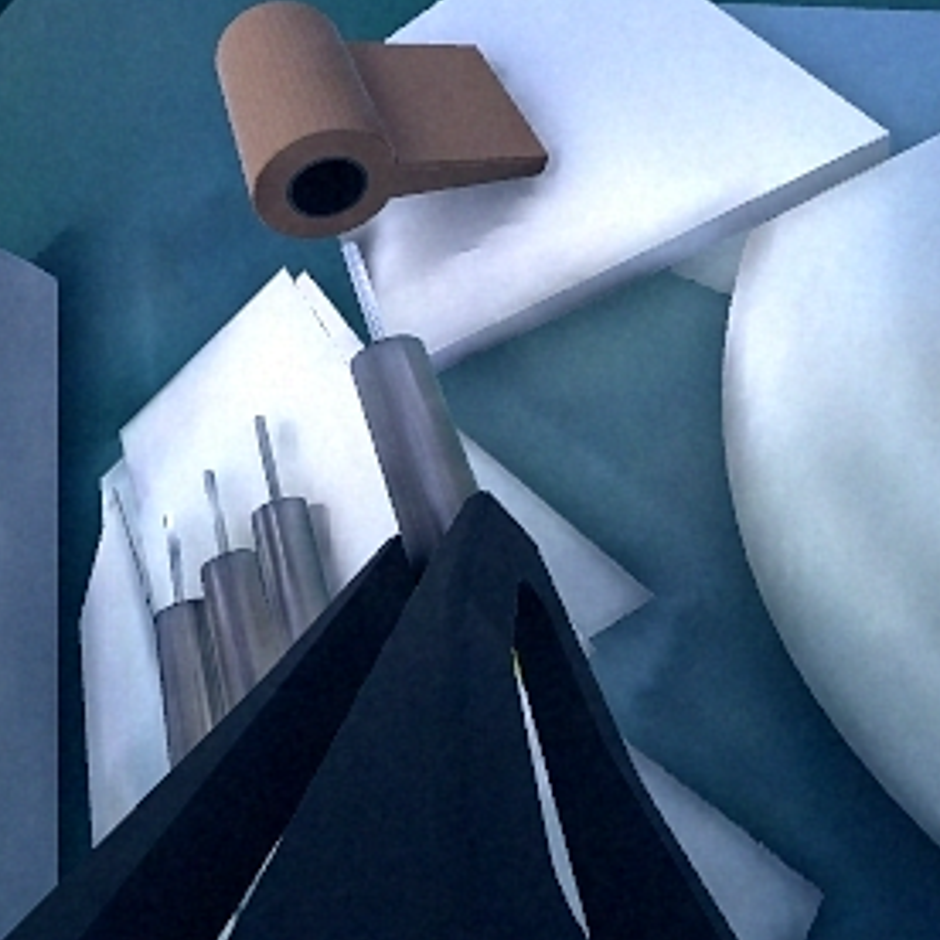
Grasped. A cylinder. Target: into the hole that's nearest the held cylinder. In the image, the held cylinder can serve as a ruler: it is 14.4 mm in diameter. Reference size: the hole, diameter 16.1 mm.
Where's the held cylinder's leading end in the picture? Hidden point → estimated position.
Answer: [349, 246]
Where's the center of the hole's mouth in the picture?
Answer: [328, 188]
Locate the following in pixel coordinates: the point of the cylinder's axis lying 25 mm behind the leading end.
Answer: [384, 348]
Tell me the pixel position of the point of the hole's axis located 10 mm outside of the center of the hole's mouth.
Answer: [340, 221]
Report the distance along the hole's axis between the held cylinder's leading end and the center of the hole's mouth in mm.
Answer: 15.2 mm
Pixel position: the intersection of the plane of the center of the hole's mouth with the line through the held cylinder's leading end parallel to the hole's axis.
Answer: [330, 195]
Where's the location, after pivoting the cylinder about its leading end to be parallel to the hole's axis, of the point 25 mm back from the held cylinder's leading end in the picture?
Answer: [385, 345]
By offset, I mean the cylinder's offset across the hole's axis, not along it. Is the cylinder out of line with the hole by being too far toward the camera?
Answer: No
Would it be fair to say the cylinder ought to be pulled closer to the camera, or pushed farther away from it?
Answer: pulled
